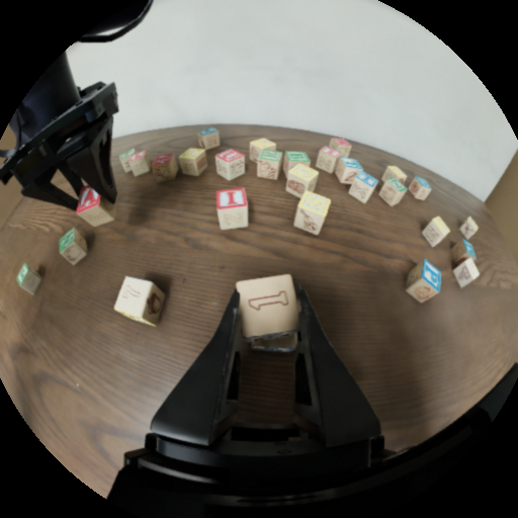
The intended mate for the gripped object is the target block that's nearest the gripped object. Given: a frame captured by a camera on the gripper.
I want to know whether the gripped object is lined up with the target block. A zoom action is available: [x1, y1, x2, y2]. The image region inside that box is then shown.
[230, 270, 350, 390]
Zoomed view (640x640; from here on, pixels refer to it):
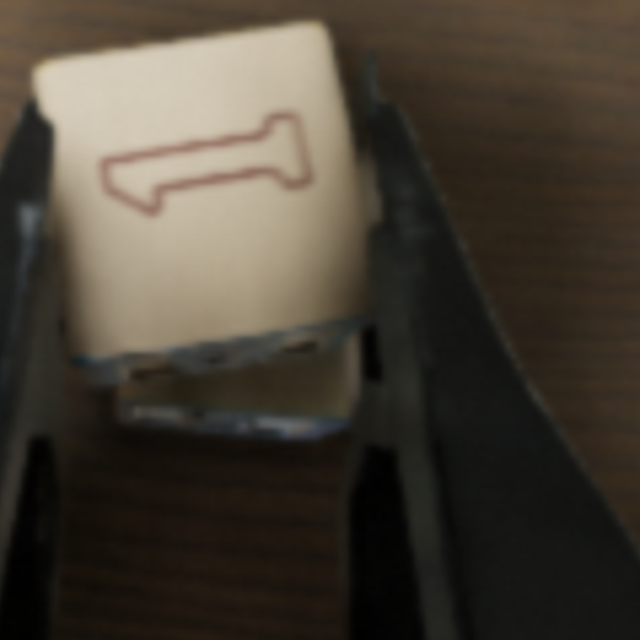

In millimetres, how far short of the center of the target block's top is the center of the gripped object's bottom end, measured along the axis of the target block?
Hard to tell when looking along the axis: probably 0 to 10 mm. A look from the side would help.
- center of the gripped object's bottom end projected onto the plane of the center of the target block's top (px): (195, 261)
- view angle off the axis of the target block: 14°
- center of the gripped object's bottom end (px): (199, 248)

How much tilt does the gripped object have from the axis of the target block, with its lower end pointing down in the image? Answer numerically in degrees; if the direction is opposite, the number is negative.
-3

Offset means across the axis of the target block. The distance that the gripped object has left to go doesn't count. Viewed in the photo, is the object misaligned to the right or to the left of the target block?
Left

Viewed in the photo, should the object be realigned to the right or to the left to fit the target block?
Right

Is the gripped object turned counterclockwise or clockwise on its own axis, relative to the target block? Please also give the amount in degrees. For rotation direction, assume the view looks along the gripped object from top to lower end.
counterclockwise, 15°

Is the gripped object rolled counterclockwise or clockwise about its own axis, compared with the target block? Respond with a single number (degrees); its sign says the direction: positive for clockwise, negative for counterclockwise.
-15
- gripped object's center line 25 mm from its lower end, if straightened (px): (216, 184)
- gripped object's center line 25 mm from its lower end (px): (204, 197)
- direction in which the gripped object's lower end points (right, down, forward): [0.02, 0.48, 0.88]
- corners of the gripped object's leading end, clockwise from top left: (63, 149), (295, 114), (342, 348), (94, 388)
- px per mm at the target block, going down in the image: 7.7
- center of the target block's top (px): (247, 296)

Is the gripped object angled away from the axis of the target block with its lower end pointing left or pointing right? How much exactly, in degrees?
right, 3°

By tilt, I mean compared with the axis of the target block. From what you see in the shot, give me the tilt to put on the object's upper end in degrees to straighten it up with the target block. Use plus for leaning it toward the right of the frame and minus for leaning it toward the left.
3°

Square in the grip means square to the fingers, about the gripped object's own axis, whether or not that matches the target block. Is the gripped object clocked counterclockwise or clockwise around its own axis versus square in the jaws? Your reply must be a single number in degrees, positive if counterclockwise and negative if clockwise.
10

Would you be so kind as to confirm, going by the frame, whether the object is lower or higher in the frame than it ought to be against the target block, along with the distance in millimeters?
Higher, 5 mm
